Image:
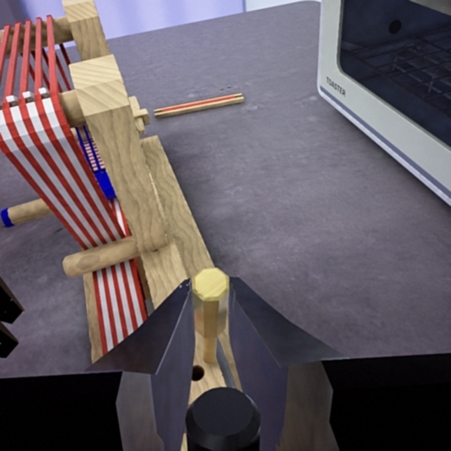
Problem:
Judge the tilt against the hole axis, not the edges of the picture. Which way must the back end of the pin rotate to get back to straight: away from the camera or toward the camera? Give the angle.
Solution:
Away from the camera, 13.8°
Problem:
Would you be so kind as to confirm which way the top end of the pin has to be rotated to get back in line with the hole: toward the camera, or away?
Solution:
Away
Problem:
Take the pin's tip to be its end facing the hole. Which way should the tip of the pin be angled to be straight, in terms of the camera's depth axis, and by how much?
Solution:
Toward the camera, 13.8°
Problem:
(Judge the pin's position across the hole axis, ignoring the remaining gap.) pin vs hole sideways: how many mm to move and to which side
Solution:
7.6 mm, left
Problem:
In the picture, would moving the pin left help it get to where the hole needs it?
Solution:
Yes
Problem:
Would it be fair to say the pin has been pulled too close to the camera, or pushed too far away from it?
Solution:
pushed
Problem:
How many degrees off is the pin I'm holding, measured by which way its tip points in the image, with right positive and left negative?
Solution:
-4.3°
